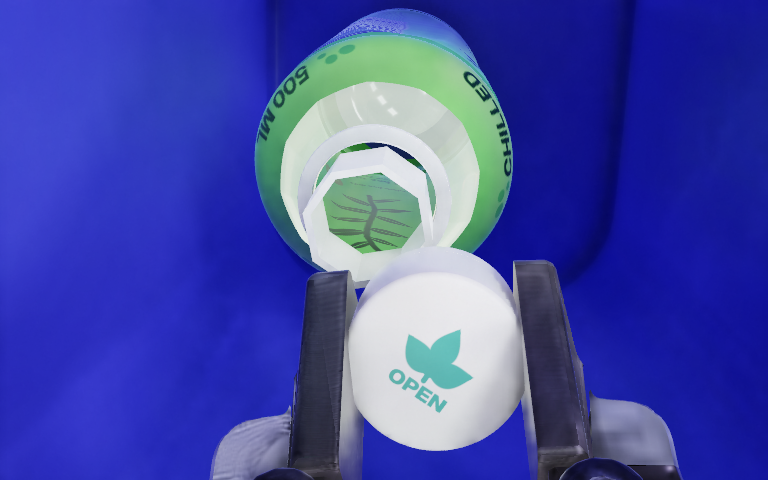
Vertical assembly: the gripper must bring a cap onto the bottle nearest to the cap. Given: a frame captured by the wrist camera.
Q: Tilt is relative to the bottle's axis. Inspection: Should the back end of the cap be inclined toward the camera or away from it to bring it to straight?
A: The back end should be inclined 7° away from the camera.

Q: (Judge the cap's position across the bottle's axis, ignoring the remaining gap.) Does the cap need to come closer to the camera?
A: Yes.

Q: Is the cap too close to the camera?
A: No.

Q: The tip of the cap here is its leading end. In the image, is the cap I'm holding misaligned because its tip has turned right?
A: Yes

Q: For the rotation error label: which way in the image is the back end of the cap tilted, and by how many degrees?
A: Left, 2°

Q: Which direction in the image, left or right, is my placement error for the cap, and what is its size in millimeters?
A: Right, 14 mm
